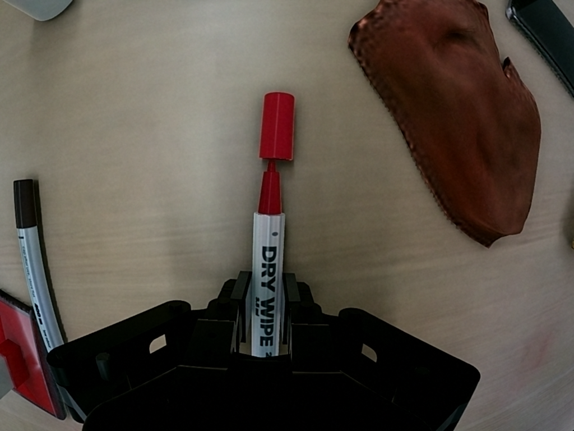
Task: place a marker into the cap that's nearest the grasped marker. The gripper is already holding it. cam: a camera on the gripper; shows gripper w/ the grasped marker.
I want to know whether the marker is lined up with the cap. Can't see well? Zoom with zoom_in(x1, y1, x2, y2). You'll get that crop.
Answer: zoom_in(220, 130, 320, 230)
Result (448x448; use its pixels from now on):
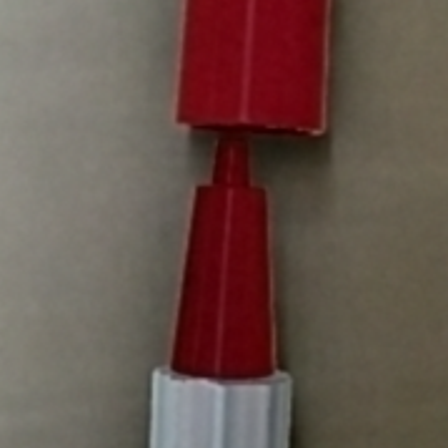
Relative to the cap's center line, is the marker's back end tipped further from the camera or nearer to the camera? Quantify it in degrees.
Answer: 0°
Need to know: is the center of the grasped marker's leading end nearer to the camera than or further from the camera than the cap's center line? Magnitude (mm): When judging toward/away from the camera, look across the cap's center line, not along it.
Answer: Hard to tell from this view: somewhere between 12.0 mm nearer and 12.0 mm further. I'd look again from closer, or from another side.
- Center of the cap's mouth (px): (249, 129)
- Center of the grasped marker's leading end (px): (233, 139)
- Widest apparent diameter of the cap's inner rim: 128 px
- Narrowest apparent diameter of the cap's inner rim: 6 px
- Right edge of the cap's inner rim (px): (313, 132)
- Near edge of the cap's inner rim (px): (249, 125)
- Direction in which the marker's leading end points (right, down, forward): [0.05, -0.99, -0.14]
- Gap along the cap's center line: 1.4 mm
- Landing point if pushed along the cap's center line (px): (233, 127)
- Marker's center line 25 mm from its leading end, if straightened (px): (220, 366)
